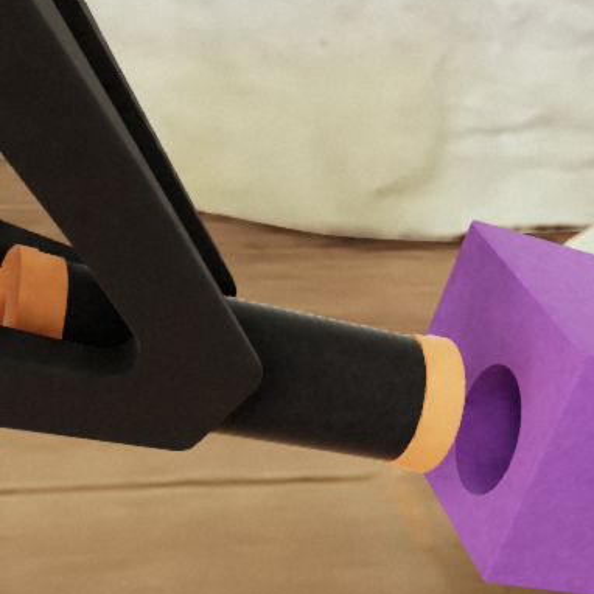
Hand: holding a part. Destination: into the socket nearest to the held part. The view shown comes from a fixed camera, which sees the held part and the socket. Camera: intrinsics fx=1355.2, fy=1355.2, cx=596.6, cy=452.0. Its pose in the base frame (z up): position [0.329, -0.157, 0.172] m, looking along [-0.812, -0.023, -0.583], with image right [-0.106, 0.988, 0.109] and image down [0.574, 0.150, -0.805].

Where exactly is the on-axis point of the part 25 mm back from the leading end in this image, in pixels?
x=261, y=373
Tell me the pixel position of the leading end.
x=435, y=405
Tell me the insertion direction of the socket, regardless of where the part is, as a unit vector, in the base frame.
[-0.43, 0.83, -0.35]
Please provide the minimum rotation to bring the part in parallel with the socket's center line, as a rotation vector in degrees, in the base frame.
[-1, 0, 0]
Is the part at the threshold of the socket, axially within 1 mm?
no
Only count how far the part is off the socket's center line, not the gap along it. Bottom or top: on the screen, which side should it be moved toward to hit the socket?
bottom
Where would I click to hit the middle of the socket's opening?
x=487, y=429
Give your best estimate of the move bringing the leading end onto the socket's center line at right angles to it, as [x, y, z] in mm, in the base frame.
[-2.9, -3.2, -4.2]
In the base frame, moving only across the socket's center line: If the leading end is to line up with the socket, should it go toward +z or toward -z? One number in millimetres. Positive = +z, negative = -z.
-4
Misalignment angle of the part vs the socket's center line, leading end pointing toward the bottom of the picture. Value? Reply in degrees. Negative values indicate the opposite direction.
-1
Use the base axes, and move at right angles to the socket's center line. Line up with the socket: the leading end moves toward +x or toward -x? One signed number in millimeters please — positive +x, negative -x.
-3
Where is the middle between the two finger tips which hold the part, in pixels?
x=214, y=367
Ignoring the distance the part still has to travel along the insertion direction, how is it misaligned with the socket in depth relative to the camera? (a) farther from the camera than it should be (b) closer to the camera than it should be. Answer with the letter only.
b
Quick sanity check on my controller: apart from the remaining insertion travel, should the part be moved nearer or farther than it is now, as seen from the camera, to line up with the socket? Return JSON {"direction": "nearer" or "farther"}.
{"direction": "farther"}
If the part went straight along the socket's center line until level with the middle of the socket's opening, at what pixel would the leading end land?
x=507, y=420
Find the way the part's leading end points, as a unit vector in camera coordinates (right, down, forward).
[0.84, 0.15, 0.53]
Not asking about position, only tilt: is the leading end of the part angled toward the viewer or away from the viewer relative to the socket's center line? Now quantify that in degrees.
1° toward
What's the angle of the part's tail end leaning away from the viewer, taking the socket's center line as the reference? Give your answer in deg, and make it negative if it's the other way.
1
